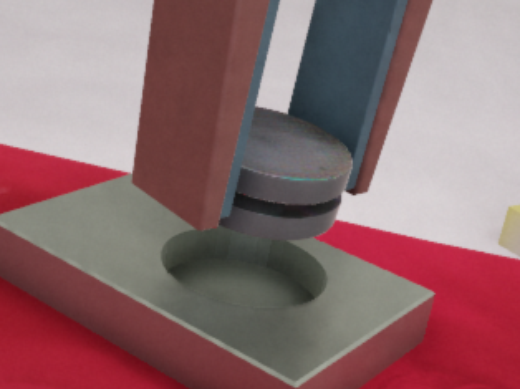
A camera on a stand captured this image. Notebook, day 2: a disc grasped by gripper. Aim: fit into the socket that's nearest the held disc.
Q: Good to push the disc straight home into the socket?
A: Not yet. Swing the disc's back end 5° to the left and 3° away from the viewer, pivoting on its lower end. Then push it straight in.

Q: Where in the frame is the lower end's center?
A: (253, 197)

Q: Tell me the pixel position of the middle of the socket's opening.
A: (244, 264)

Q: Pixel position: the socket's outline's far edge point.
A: (250, 230)

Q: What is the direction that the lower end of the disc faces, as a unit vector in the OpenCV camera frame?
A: [-0.22, 0.88, 0.43]

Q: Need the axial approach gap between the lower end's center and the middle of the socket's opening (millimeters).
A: 15 mm

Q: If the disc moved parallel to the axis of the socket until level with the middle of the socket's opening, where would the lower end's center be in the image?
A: (241, 263)

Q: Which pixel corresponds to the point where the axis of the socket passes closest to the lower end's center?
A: (256, 198)
